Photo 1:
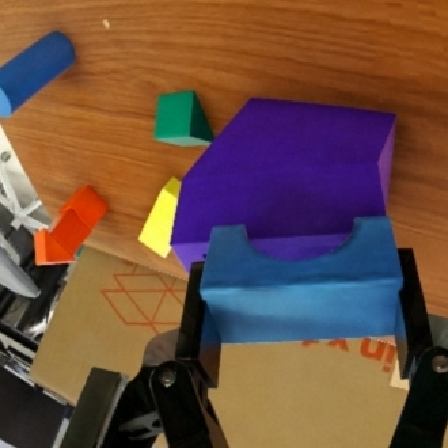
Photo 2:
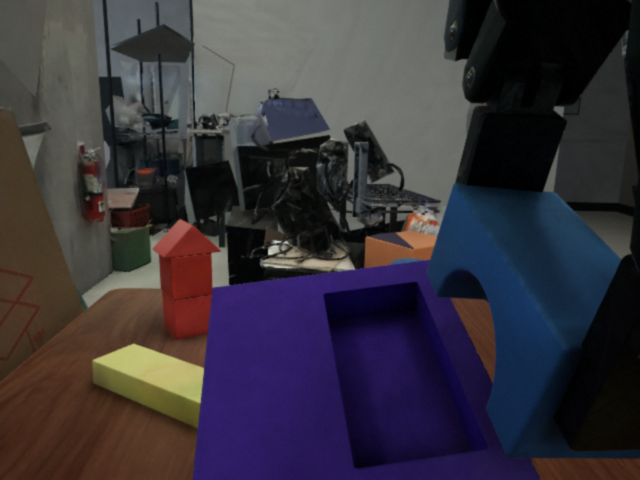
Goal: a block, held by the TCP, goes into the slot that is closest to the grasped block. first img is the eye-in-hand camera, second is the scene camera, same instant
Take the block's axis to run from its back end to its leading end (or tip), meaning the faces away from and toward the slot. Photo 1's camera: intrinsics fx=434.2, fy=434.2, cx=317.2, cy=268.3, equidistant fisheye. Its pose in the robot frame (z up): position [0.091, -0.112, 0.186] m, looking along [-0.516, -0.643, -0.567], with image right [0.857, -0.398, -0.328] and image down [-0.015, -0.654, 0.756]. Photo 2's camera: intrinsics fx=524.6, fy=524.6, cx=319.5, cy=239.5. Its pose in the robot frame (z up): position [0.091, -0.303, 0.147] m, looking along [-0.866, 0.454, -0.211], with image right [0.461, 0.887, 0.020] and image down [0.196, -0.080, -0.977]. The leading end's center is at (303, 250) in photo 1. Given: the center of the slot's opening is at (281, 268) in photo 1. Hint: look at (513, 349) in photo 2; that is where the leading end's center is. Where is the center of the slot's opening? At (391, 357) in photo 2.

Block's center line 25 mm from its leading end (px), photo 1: (303, 305)
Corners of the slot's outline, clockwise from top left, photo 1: (201, 254), (354, 243), (354, 281), (220, 289)
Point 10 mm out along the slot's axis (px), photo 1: (281, 289)
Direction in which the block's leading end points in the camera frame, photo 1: [-0.02, -0.73, 0.68]
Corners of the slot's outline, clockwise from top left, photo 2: (323, 293), (417, 281), (489, 449), (354, 468)
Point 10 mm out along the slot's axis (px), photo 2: (391, 330)
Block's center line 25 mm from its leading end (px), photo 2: (552, 266)
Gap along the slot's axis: 10 mm
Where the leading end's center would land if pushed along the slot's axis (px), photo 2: (509, 376)
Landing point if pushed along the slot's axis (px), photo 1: (303, 228)

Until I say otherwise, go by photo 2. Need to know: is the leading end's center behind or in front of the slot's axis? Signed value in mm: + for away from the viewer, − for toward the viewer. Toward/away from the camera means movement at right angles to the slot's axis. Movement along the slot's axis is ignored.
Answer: -1

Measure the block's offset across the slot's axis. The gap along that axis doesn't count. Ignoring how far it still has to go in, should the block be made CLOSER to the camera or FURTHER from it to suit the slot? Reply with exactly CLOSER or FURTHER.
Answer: FURTHER

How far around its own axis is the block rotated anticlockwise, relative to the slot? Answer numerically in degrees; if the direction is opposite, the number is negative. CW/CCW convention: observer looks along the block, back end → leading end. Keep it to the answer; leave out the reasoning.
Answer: -1

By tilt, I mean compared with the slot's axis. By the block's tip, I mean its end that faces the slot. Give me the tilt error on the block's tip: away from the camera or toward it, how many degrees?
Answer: Toward the camera, 4°

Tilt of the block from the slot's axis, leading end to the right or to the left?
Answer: Left

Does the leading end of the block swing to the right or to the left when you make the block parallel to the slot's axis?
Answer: Right
